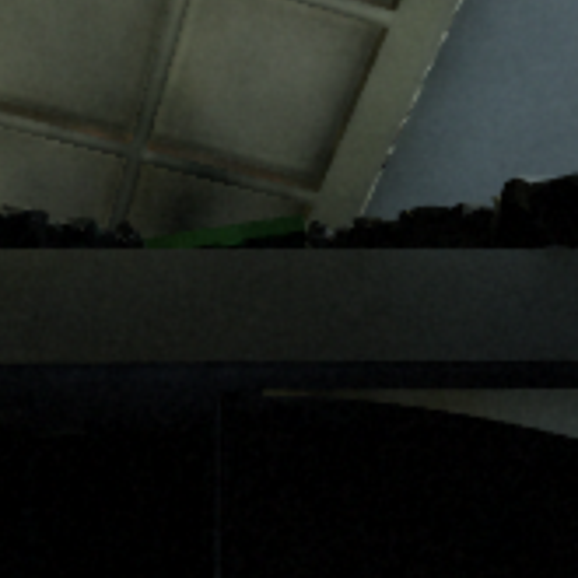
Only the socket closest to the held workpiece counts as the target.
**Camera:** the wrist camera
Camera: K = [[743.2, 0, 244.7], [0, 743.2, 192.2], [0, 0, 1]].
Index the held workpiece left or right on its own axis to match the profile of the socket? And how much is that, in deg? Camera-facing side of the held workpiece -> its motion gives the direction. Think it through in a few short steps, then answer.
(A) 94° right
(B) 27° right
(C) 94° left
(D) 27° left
Across its leading end, its midline runs from (140, 313) to (315, 287)
Matched to the socket, that would run from (140, 280) to (310, 319)
So it's rolled about 27° left
Answer: B
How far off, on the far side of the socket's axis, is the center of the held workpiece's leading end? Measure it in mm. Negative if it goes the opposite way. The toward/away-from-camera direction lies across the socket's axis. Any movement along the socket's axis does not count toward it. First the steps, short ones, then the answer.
Leading end at (227, 300), socket at (204, 254)
Gap along the axis ≈ 13.1 mm
Pushed straight in, it lands at (226, 249)
Its miss has a component of 5.5 px towards the camera
Scale that way ≈ 5.1 px/mm
Offset = 5.5 / 5.1 = 1.1 mm
Answer: -1.1
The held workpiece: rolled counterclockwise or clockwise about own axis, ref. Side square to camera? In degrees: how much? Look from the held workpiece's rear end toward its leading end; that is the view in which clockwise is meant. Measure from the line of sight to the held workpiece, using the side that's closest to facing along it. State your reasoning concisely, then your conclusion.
Across its leading end, its midline runs from (140, 313) to (315, 287)
Square to the camera, that would run from (138, 301) to (315, 299)
So it's rolled about 10° counterclockwise
Answer: 10° counterclockwise
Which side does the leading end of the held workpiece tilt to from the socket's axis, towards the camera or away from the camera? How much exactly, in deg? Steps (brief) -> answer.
Leading end at (227, 300)
10 mm back along its center line: (228, 346)
If it were straight, that would be at (228, 347)
The difference has a component of 0.6 px towards the camera
At about 5.64 px/mm, that's 0.6 / 5.64 = 0.1 mm
Its rear end leans asin(0.1 / 10) = 1° that way, so its leading end points away from the camera
Answer: 1° away
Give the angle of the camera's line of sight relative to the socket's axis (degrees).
35
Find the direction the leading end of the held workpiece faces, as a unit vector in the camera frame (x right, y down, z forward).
[-0.03, -0.50, 0.87]
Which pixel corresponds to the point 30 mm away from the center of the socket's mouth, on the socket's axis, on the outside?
(200, 391)
